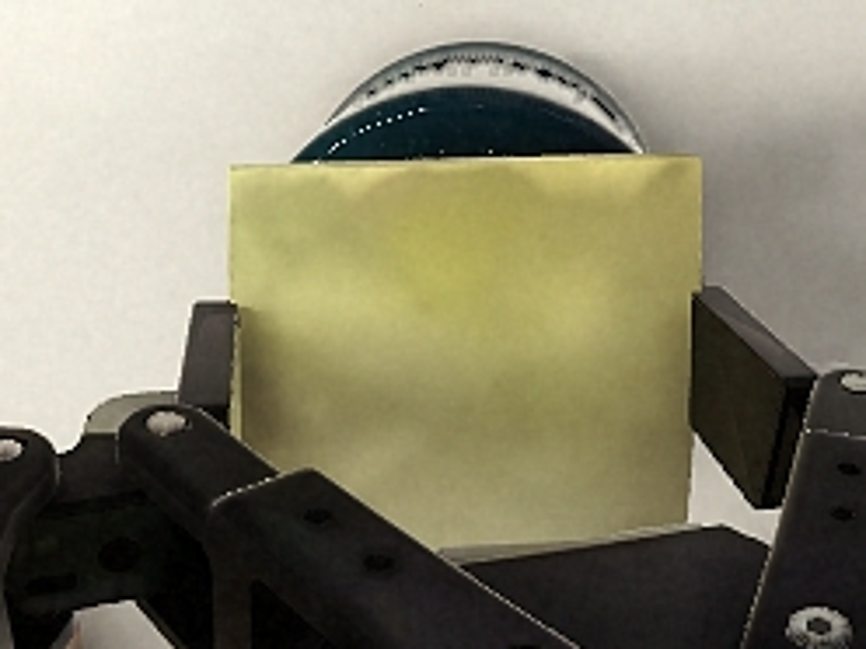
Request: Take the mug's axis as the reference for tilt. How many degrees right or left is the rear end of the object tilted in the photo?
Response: 11° right.

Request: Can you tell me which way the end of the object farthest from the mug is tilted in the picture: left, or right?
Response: Right

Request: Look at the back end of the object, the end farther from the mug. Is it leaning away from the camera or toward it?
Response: Toward it

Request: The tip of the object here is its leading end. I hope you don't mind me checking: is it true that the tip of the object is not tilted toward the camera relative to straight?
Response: Yes

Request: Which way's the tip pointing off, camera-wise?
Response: Away from the camera.
